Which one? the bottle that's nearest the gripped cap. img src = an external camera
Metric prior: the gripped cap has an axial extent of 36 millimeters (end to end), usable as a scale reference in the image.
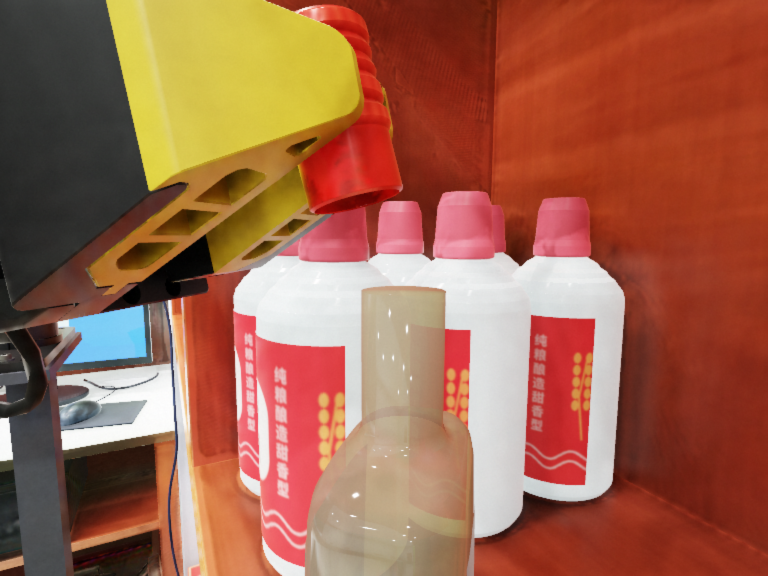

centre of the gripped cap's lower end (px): (357, 202)
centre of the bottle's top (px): (403, 290)
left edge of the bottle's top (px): (360, 290)
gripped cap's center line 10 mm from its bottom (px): (345, 157)
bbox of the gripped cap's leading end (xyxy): [310, 187, 403, 215]
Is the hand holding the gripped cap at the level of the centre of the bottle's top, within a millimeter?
no
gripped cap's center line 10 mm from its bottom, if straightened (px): (357, 155)
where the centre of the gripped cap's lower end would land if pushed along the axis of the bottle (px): (357, 289)
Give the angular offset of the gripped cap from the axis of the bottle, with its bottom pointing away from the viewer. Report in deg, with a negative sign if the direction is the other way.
-4
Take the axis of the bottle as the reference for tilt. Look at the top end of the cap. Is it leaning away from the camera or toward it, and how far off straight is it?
Away from the camera, 4 degrees
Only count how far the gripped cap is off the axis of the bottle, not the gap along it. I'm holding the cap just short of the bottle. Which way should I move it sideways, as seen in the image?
Right.
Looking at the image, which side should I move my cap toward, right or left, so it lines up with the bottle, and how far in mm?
Right, 10 mm
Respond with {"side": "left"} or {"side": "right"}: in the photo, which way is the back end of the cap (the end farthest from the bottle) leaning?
{"side": "left"}
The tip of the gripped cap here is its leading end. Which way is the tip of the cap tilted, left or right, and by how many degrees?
Right, 14 degrees
